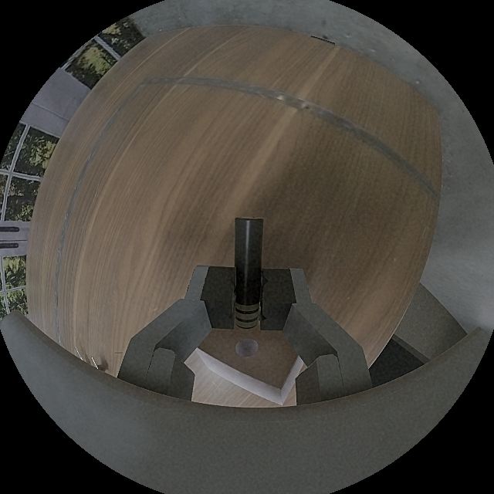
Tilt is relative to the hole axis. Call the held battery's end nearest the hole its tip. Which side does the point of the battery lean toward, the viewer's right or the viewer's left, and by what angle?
The viewer's left, 13.4°
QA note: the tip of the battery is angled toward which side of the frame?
Left
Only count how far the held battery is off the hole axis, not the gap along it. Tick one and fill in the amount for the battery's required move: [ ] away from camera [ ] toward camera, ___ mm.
Toward camera, 2 mm
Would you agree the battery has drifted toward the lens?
No
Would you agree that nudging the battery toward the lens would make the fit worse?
No
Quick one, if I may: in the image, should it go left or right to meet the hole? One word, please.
left
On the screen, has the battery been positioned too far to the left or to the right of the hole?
It has been positioned too far to the right.
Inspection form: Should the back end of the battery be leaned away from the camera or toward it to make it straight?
The back end should be leaned 8.8° toward the camera.
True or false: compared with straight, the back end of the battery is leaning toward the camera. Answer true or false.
false
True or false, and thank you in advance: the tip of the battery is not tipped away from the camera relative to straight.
True
